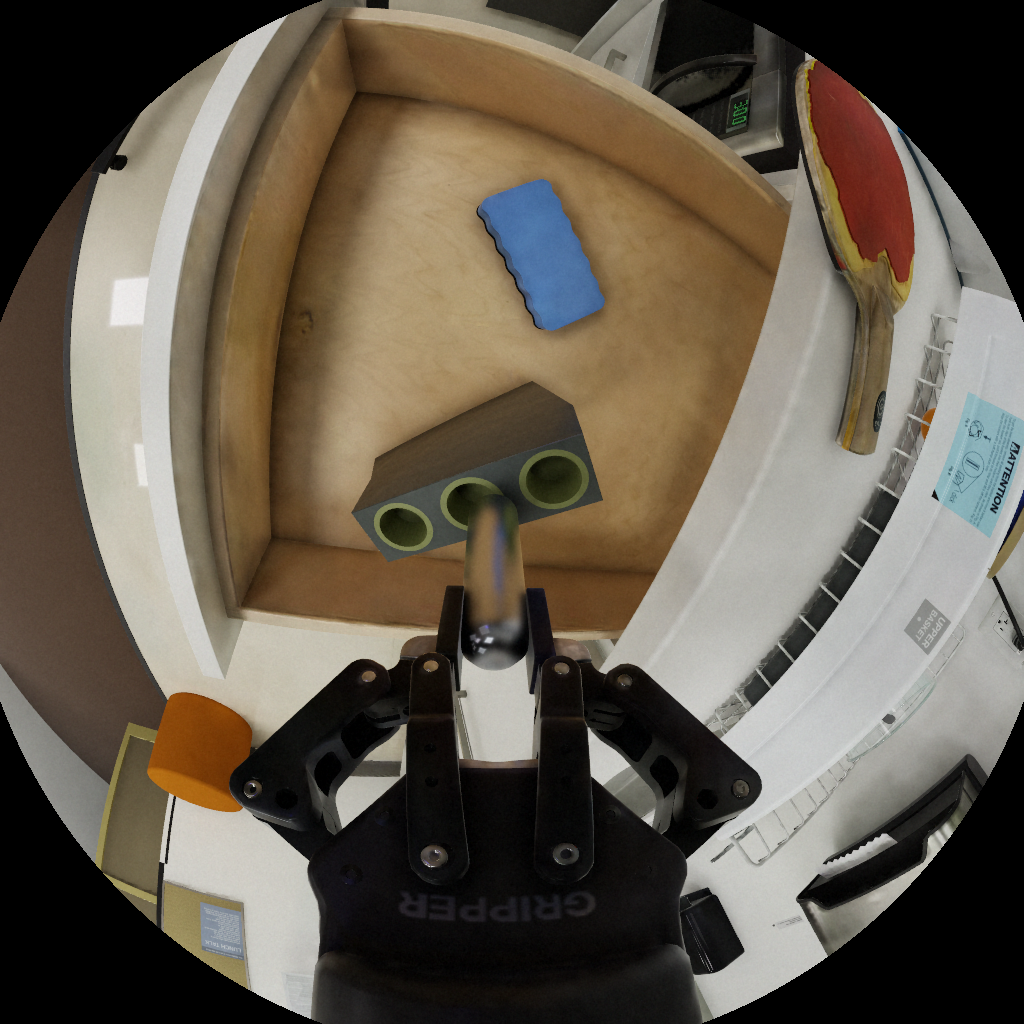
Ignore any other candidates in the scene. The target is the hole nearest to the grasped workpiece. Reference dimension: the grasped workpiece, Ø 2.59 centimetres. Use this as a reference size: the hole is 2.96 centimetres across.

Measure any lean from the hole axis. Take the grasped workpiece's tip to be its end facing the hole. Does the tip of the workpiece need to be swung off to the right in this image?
Yes.
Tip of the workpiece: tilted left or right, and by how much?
Left by 3°
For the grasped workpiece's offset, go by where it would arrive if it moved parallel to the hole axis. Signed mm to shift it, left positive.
11.3 mm
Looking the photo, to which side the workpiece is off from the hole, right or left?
Right
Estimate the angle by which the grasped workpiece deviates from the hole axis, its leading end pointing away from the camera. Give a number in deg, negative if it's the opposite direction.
4
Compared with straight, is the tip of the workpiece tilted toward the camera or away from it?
The tip is tilted 4° away from the camera.
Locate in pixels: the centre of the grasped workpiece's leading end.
(493, 513)
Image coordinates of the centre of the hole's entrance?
(473, 505)
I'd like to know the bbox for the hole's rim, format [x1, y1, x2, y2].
[446, 483, 500, 526]
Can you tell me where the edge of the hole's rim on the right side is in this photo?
(499, 509)
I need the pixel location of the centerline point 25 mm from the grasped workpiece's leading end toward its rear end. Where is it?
(493, 541)
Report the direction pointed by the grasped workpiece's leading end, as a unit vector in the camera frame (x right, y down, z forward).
[-0.05, -0.54, 0.84]
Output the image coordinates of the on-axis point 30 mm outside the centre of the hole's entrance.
(467, 541)
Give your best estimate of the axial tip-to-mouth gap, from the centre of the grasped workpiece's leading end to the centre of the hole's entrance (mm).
6.1
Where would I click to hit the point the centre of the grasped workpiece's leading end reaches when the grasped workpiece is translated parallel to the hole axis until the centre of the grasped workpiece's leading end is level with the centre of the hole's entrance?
(493, 506)
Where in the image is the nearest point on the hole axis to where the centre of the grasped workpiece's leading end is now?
(472, 512)
